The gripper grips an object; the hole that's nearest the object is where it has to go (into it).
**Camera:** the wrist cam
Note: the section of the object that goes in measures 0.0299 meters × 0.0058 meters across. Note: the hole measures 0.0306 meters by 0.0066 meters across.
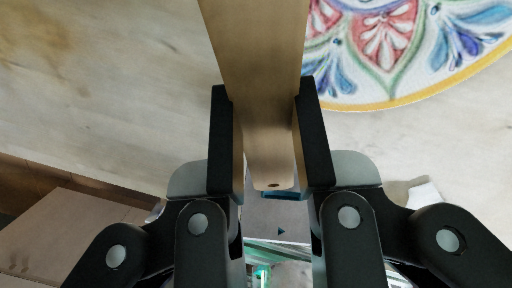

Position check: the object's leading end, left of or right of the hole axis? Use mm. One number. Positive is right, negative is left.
-6.6
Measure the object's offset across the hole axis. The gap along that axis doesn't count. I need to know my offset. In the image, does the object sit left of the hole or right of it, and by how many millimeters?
Left of it, 6.6 mm
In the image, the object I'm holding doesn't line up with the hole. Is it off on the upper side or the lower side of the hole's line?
upper
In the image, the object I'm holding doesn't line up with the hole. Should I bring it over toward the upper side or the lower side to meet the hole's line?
lower
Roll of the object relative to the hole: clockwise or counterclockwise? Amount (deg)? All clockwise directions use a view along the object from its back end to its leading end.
Counterclockwise, 8°
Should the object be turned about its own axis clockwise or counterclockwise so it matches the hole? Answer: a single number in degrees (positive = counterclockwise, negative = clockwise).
-8
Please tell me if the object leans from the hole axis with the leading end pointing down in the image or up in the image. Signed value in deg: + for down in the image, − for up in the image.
0
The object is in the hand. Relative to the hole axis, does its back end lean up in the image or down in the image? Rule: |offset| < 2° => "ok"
ok
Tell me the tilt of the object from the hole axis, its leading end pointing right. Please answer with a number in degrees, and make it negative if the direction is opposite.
1
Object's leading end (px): (273, 186)
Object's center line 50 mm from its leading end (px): (271, 162)
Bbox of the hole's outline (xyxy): [263, 190, 301, 200]
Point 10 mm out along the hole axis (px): (282, 192)
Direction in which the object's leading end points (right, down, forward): [0.09, 0.46, 0.88]
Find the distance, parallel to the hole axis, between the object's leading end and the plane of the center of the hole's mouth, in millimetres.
Hard to tell from nearly end-on: probably 6 to 25 mm. A side view would settle it.
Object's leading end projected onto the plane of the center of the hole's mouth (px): (273, 189)
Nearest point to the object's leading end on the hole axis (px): (282, 192)
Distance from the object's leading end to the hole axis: 8.1 mm
